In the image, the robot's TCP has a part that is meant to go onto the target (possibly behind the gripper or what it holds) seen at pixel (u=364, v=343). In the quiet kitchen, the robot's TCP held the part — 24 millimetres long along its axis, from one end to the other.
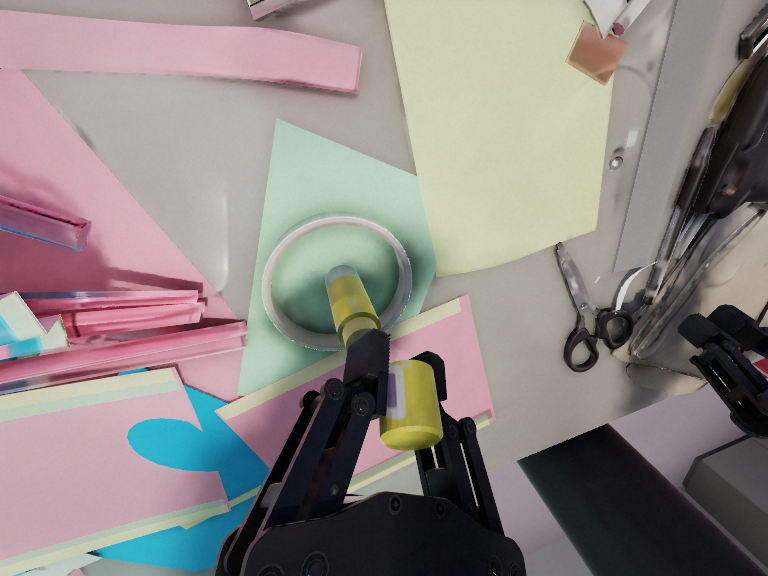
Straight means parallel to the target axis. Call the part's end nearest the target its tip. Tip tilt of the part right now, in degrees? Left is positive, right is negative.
-17°
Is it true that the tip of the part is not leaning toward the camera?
No
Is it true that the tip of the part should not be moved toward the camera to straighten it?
Yes
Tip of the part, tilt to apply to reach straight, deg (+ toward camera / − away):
-15°
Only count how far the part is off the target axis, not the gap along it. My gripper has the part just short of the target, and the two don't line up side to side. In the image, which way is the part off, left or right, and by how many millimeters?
Right, 11.0 mm
